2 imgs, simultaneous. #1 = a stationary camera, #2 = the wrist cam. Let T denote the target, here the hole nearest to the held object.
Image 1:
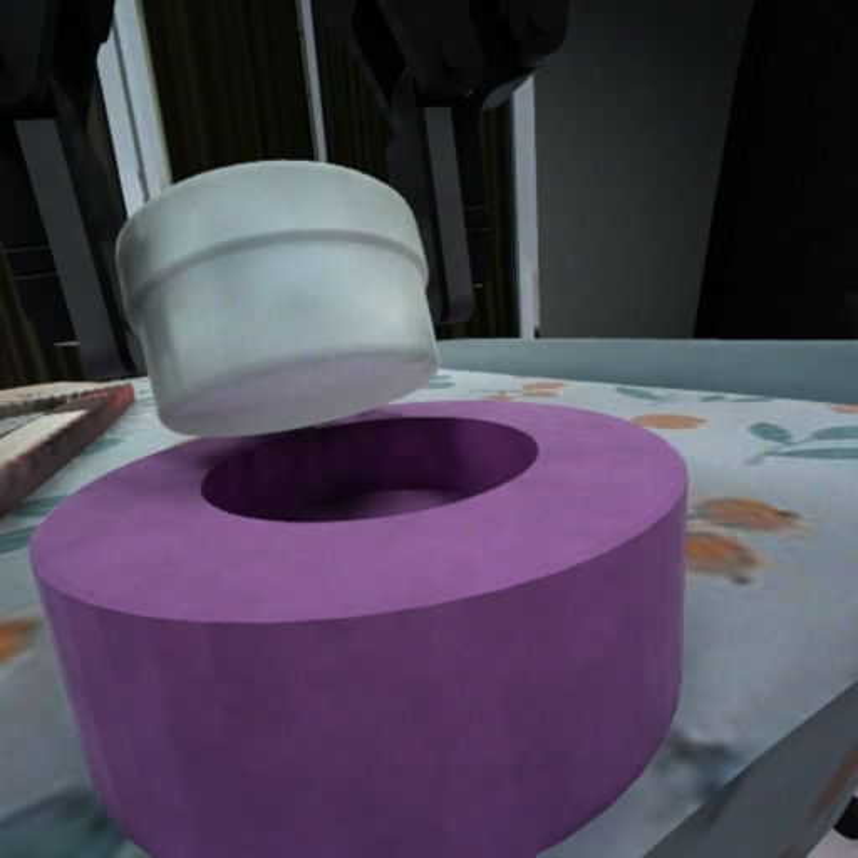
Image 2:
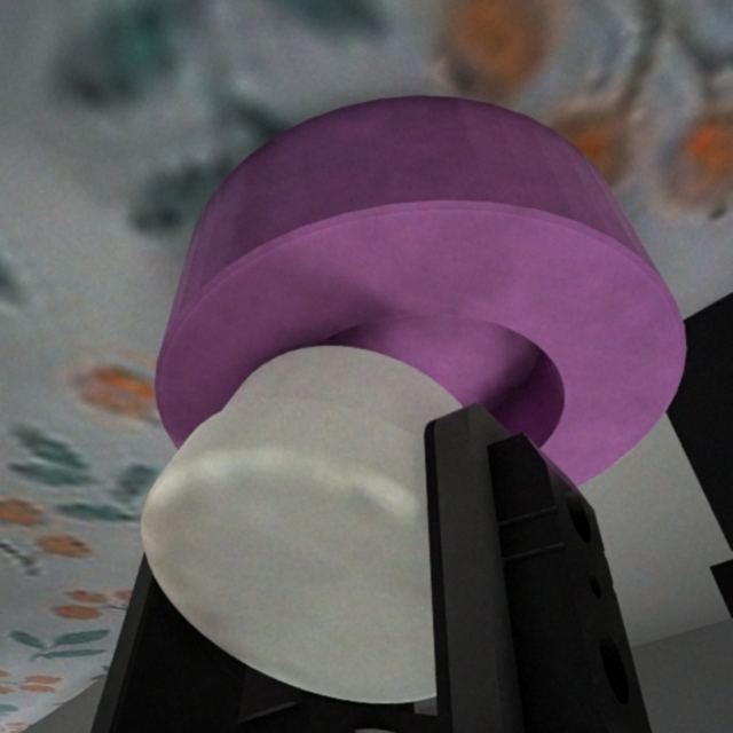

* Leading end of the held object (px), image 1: [311, 403]
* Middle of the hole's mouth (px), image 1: [374, 453]
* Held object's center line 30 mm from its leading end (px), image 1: [275, 252]
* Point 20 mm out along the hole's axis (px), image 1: [361, 340]
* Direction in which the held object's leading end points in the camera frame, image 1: [0.25, 0.96, -0.10]
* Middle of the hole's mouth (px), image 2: [417, 422]
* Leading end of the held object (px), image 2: [358, 461]
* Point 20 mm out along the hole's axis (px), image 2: [428, 515]
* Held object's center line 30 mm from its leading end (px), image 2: [307, 602]
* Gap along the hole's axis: 9.1 mm
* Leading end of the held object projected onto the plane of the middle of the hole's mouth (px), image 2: [357, 421]
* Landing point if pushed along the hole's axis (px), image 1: [318, 451]
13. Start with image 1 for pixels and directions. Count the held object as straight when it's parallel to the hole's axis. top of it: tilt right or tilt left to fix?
right
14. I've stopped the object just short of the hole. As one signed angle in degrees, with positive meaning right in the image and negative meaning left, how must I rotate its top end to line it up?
6.4°
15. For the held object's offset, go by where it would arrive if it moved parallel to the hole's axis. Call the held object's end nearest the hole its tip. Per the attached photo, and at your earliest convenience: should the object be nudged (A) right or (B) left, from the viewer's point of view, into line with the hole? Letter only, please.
A
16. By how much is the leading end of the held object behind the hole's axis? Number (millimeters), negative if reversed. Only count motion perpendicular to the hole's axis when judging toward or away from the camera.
6.8
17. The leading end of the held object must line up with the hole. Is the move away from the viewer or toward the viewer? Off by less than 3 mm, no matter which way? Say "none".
Toward
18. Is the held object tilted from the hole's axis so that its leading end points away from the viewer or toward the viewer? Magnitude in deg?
Toward, 20.4°
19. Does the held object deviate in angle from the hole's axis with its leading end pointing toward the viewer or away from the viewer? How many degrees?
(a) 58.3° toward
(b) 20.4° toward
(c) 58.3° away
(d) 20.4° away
b
